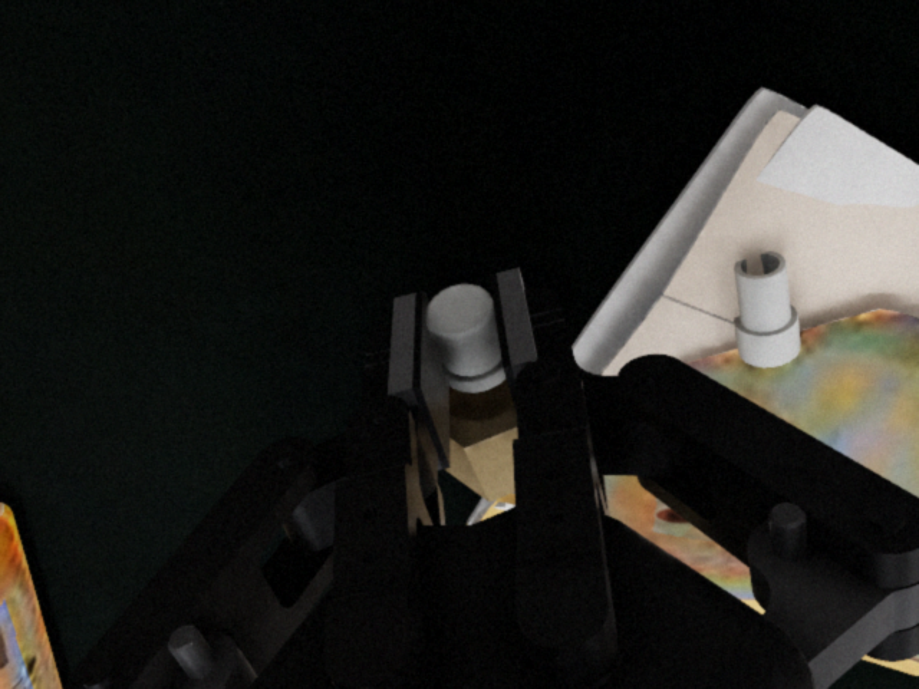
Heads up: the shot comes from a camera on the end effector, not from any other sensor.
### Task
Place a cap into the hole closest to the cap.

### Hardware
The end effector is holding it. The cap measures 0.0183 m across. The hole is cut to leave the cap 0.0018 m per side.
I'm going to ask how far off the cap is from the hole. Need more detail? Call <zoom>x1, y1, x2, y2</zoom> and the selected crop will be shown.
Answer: <zoom>370, 320, 560, 510</zoom>
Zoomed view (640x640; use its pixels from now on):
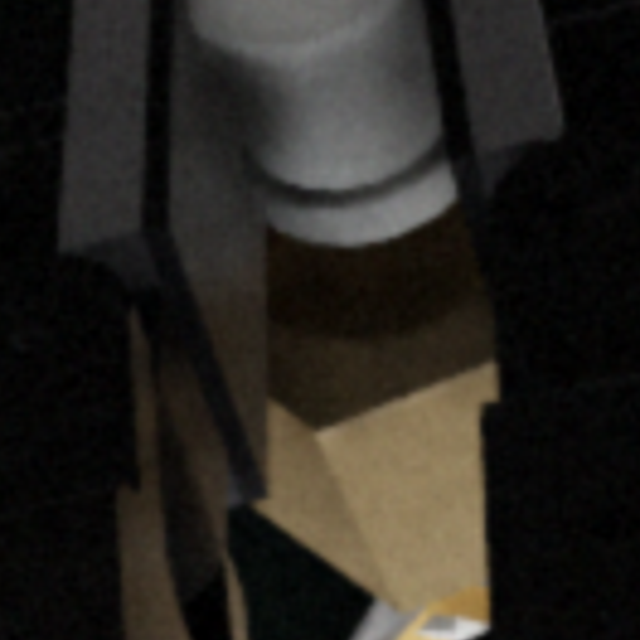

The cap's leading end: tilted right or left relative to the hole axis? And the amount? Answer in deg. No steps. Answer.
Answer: Left, 0.7 degrees

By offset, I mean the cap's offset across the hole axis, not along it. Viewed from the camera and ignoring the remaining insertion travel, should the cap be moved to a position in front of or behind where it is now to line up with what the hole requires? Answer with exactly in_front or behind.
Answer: in_front

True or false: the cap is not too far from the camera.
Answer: False
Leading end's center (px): [362, 137]
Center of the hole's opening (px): [374, 201]
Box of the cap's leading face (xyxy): [232, 30, 496, 249]
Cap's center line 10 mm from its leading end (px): [329, 48]
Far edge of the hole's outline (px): [327, 85]
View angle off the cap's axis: 38.7 degrees
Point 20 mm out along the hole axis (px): [302, 26]
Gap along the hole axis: 2.9 mm
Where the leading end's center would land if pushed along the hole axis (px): [372, 160]
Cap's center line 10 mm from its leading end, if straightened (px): [328, 49]
